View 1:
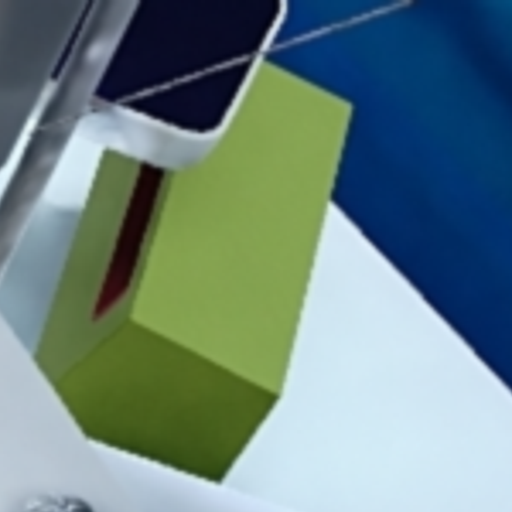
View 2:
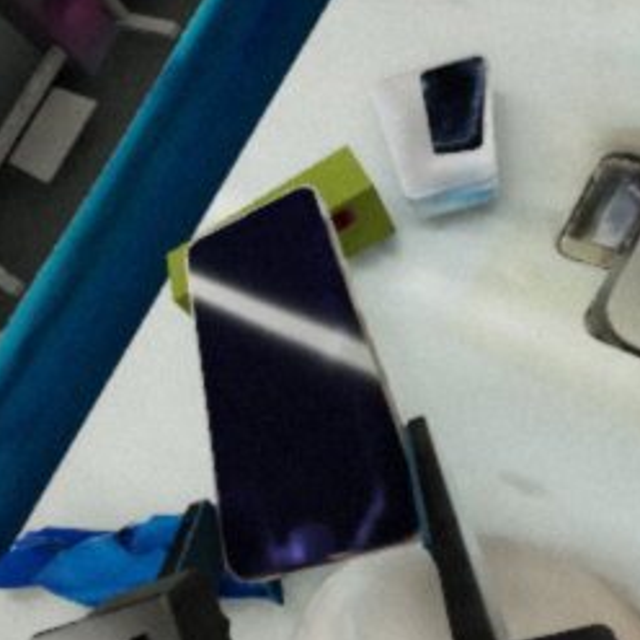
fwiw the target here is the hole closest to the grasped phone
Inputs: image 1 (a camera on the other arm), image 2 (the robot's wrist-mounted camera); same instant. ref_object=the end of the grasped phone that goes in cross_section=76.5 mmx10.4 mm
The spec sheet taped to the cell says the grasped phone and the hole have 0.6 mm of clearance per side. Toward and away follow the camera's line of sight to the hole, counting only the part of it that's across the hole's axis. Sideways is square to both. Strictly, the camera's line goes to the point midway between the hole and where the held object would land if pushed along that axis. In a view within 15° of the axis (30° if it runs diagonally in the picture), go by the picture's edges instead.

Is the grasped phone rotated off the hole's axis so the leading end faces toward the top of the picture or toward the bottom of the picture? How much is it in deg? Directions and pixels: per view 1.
Up, 5°

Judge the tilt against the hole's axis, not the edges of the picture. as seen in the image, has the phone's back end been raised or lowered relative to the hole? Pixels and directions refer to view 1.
it's been lowered.

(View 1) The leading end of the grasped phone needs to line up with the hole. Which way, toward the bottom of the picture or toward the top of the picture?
Down

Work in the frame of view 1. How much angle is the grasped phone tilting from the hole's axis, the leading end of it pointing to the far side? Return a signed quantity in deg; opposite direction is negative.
-10

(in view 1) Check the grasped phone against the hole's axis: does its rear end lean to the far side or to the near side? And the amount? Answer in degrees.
Far side, 10°

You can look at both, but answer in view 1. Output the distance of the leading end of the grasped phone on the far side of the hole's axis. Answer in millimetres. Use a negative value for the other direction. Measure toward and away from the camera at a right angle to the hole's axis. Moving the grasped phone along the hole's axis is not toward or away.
-14.5

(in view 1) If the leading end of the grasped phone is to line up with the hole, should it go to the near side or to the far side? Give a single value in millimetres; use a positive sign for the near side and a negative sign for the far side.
-14.5
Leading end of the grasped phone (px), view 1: [245, 86]
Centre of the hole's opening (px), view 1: [137, 215]
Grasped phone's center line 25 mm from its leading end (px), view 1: [147, 49]
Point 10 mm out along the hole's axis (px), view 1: [104, 198]
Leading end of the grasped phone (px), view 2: [248, 217]
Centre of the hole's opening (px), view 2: [286, 251]
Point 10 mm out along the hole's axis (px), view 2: [291, 263]
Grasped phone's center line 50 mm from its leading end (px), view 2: [267, 298]
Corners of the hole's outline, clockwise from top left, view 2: [223, 279], [344, 209], [352, 223], [233, 290]
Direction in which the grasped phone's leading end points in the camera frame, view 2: [-0.16, -0.81, 0.57]
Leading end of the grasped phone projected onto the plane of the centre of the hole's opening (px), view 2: [247, 212]
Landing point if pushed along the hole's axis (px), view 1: [262, 94]

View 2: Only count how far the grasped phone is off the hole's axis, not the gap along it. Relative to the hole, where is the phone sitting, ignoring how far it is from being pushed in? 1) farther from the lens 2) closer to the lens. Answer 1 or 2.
2

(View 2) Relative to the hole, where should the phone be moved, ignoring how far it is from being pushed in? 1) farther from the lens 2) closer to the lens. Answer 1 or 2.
1
